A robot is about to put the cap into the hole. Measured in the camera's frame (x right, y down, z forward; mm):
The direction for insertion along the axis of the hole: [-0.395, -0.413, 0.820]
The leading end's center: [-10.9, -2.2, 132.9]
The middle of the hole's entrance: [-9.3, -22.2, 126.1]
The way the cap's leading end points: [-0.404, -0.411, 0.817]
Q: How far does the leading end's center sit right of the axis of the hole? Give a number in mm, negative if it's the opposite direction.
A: -2.6
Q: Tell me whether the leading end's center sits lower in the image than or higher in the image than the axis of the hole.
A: lower
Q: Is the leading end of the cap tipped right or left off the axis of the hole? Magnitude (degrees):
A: left, 1°
